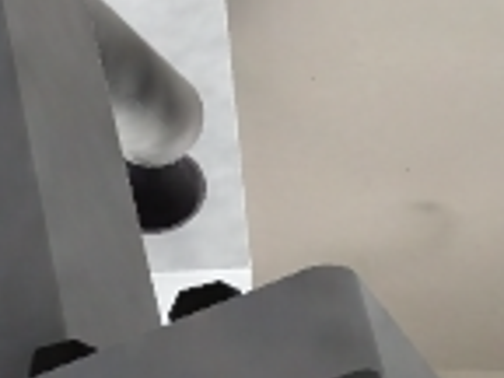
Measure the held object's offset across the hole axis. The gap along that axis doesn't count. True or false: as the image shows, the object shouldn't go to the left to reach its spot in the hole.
False

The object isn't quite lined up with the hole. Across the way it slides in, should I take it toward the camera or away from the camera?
away

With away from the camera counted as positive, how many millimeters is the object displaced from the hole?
-5.4 mm

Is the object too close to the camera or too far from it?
Too close

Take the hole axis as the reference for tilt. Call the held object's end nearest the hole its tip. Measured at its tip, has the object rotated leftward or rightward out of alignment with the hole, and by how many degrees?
Rightward, 22°

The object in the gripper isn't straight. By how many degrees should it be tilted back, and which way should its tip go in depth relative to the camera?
14°, tip toward the camera

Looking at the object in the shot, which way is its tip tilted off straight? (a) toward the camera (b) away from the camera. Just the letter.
b
